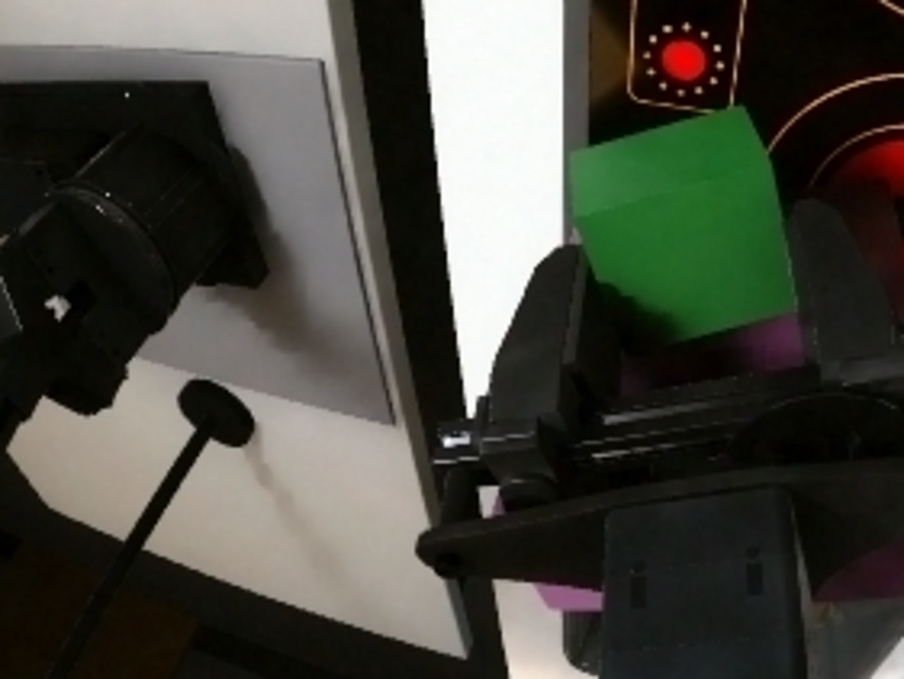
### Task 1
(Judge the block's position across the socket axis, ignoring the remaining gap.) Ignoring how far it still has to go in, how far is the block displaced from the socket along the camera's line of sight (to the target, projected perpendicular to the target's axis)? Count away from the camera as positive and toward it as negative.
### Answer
+18.7 mm
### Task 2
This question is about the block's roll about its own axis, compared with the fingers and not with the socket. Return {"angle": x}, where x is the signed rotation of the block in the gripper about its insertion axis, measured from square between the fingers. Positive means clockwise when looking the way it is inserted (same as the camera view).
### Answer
{"angle": -7}
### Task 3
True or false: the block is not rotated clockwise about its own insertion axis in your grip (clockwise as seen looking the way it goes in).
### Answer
True
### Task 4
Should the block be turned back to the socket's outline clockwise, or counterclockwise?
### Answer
clockwise
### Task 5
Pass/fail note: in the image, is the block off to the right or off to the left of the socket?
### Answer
Off to the right
